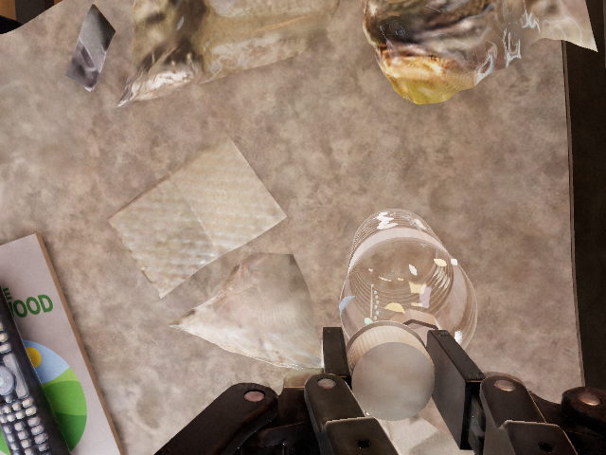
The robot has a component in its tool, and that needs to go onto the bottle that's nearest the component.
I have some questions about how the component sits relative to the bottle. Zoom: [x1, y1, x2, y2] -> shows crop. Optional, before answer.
[280, 225, 510, 455]
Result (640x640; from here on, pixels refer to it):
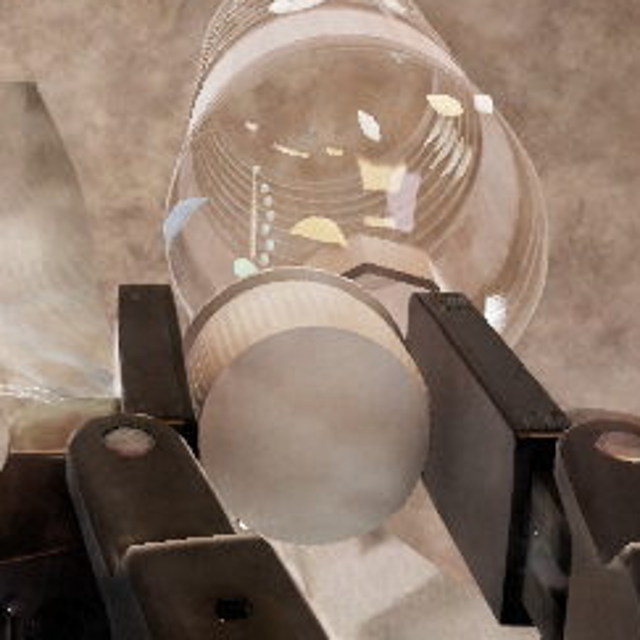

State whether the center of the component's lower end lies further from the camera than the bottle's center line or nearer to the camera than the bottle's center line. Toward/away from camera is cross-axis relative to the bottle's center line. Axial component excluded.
nearer

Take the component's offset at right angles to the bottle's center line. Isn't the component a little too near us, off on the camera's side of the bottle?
Yes

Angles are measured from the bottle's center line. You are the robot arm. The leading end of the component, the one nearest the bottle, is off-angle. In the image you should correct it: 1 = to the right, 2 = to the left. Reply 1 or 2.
1

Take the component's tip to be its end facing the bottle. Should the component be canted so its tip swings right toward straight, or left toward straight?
Right
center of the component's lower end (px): [290, 381]
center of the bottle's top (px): [376, 347]
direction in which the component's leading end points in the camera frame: [0.00, -0.12, 0.99]
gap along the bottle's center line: 13.6 mm
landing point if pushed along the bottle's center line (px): [288, 337]
